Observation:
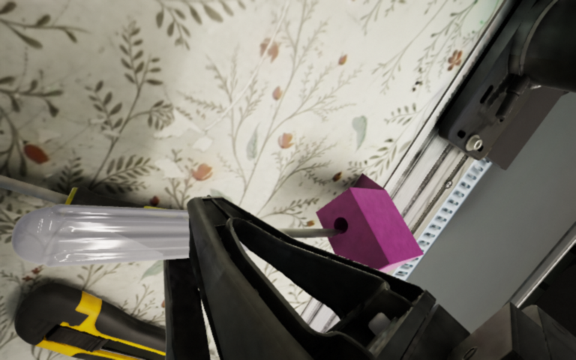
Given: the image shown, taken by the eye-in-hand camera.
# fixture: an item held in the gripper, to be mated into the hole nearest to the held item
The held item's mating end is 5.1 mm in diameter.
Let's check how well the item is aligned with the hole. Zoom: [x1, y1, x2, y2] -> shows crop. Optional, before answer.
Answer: [310, 200, 410, 300]
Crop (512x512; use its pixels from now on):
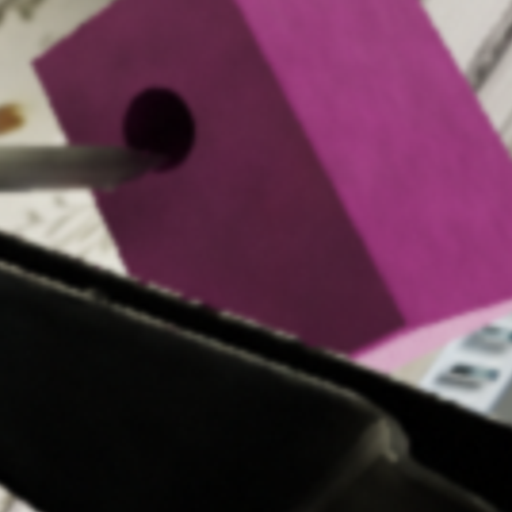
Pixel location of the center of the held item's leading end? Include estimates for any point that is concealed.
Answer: (152, 167)
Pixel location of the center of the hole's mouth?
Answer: (158, 129)
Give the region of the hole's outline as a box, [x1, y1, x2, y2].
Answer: [122, 86, 195, 172]
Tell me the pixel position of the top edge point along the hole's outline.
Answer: (153, 86)
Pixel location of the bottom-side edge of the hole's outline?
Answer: (163, 173)
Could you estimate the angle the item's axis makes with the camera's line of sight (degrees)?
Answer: 33 degrees
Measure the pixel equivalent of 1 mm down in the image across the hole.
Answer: 8.3
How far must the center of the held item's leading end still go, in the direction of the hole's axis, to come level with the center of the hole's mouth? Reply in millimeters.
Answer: 11.2 mm
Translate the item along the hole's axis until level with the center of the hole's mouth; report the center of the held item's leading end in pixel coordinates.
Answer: (204, 161)
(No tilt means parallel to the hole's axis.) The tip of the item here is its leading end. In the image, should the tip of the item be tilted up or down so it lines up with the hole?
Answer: up
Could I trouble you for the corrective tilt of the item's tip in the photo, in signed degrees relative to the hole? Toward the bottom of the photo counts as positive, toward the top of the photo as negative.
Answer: -3°
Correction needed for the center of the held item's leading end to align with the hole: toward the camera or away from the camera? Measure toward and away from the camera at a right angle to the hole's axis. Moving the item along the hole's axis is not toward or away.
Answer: Away
